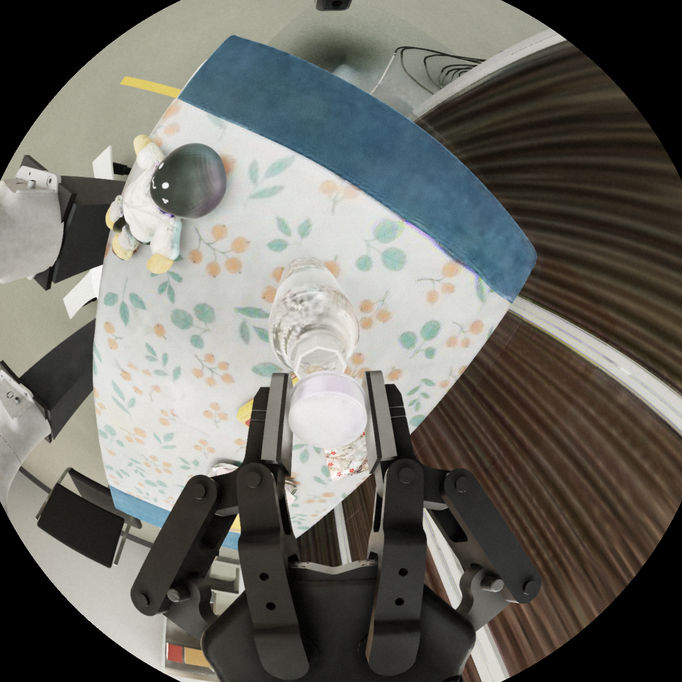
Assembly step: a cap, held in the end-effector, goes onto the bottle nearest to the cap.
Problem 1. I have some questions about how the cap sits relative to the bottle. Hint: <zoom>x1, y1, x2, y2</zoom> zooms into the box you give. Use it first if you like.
<zoom>270, 310, 420, 460</zoom>
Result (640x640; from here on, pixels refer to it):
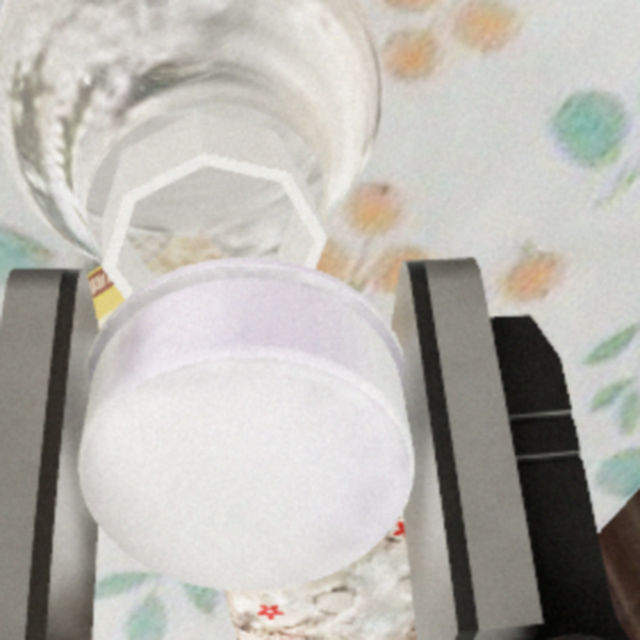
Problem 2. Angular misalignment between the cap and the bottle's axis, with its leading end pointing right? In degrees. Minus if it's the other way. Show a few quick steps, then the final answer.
Leading end at [246, 390]
10 mm back along its center line: [247, 460]
If it were straight, that would be at [259, 459]
The difference has a component of 11.9 px left
At about 11.05 px/mm, that's 11.9 / 11.05 = 1.1 mm
Its tail end leans asin(1.1 / 10) = 6° that way, so its leading end points right
Answer: +6
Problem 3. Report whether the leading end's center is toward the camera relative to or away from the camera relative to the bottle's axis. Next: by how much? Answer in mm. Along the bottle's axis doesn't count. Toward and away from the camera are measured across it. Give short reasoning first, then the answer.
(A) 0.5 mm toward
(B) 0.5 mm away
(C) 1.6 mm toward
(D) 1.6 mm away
Leading end at [246, 390], bottle at [215, 253]
Gap along the axis ≈ 23.1 mm
Pushed straight on, it lands at [223, 264]
Its miss has a component of 11.8 px away from the camera
Scale that way ≈ 7.33 px/mm
Offset = 11.8 / 7.33 = 1.6 mm
Answer: D
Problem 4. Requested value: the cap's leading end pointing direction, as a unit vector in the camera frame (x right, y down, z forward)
[-0.05, -0.44, 0.90]
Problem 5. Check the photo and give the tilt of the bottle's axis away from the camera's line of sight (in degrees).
33°
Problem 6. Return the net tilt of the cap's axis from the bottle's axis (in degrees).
6°
